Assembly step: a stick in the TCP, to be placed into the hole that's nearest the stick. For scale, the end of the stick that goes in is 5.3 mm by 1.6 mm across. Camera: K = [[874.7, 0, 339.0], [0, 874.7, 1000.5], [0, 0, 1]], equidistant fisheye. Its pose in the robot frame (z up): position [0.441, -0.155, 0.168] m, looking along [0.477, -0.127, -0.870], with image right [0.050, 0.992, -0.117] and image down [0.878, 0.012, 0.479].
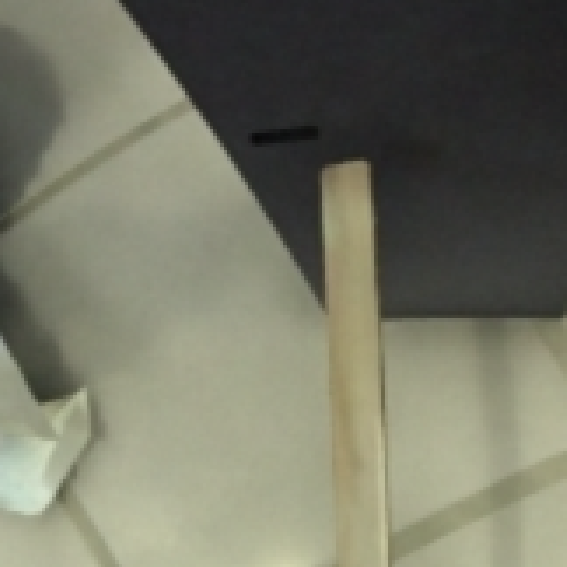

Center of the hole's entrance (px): (285, 136)
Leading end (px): (346, 165)
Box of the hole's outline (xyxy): [250, 125, 320, 146]
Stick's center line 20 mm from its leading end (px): (354, 331)
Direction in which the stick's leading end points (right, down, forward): [-0.04, -0.91, -0.42]
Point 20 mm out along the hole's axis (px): (294, 301)
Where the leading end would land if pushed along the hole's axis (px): (344, 136)
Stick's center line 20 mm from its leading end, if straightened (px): (356, 334)
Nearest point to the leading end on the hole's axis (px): (286, 165)
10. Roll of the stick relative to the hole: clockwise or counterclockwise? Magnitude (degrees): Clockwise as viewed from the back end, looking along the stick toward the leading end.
Hard to tell from this view: somewhere between 14° clockwise and 17° counterclockwise. I'd look again from closer, or from another side.
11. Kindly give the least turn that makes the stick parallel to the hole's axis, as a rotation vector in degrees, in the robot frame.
[0, 4, 0]
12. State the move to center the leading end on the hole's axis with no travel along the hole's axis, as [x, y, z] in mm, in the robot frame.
[0.0, -5.7, 1.6]
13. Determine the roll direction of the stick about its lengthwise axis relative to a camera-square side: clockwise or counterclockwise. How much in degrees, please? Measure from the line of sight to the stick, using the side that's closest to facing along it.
Hard to tell from this view: probably between 3° counterclockwise and 33° counterclockwise. I'd look again from closer, or from another side.
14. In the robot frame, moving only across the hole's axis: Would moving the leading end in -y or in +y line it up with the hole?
-y
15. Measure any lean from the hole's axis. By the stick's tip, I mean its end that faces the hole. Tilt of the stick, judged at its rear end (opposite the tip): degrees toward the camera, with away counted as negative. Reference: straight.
4°
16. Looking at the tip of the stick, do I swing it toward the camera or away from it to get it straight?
Toward
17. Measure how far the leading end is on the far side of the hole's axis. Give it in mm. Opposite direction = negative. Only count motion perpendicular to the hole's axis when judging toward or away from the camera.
1
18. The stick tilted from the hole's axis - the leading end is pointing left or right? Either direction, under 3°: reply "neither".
neither
